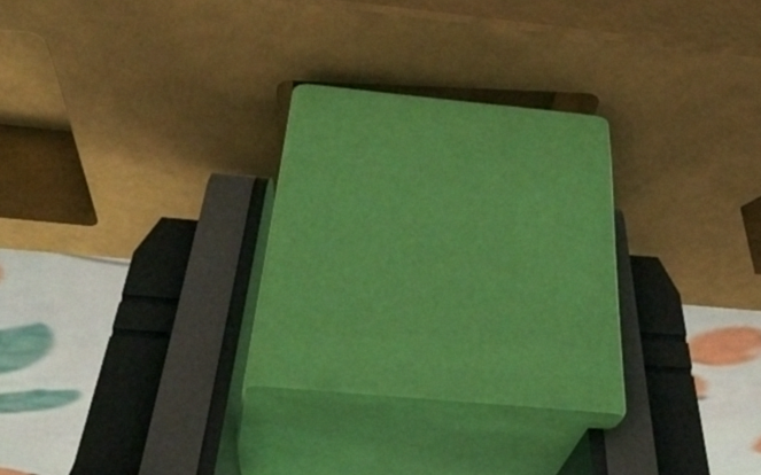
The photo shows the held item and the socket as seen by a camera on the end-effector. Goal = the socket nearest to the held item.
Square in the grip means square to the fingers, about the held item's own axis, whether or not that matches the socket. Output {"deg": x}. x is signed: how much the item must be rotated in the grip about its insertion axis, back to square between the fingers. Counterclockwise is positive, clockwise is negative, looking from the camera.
{"deg": 7}
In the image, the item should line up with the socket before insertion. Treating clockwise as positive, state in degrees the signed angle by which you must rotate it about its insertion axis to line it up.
-5°
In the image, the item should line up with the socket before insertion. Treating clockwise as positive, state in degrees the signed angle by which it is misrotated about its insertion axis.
+5°
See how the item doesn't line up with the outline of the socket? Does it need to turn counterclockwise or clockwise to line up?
counterclockwise
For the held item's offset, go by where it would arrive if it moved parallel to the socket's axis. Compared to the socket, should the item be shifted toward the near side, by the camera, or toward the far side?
Toward the far side, 2 mm.
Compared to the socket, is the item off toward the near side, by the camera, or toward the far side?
Toward the near side, 2 mm.
